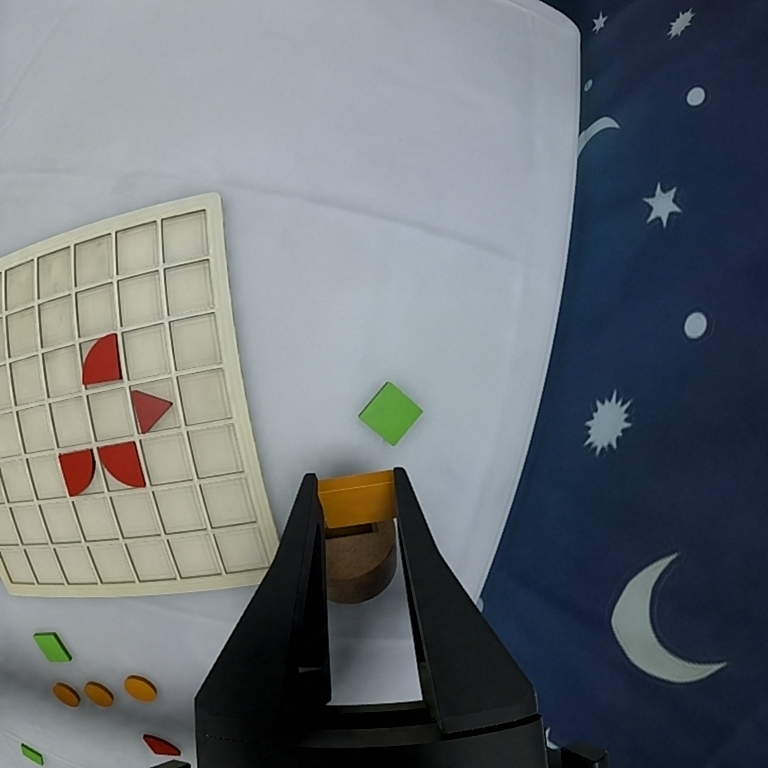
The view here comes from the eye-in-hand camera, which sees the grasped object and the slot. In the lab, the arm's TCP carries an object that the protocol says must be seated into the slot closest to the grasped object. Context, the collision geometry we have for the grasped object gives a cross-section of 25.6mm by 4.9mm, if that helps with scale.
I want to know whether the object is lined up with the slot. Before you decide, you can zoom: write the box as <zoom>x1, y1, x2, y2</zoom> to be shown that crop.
<zoom>250, 420, 460, 630</zoom>
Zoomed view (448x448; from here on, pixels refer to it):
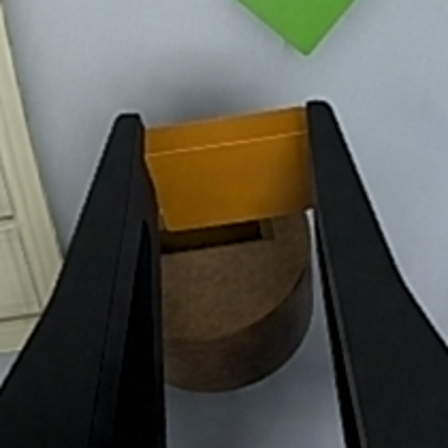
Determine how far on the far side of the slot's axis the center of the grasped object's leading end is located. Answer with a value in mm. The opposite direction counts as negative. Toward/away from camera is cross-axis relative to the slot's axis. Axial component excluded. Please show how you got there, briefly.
Leading end at (239, 209), slot at (196, 237)
Gap along the axis ≈ 26.8 mm
Pushed straight in, it lands at (250, 281)
Its miss has a component of 52.8 px towards the camera
Scale that way ≈ 4.2 px/mm
Offset = 52.8 / 4.2 = 12.6 mm
=> -12.6
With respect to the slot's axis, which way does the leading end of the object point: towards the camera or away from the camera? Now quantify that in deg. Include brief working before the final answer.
If it were straight, the object would be seen about 33° from end-on
It's seen about 28° from end-on
Its back end leans 33 - 28 = 5° towards the camera, so its leading end points away from the camera
=> 5° away
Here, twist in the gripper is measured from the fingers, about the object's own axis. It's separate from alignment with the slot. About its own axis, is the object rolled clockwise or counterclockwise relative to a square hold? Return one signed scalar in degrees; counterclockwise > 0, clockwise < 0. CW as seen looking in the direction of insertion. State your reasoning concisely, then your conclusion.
Across its leading end, its midline runs from (166, 219) to (312, 197)
Square in the fingers, that would run from (166, 213) to (313, 203)
So it's rolled about 5° counterclockwise
=> +5
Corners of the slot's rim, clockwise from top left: (132, 235), (257, 216), (262, 239), (134, 258)
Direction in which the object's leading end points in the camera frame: [0.04, 0.73, 0.69]
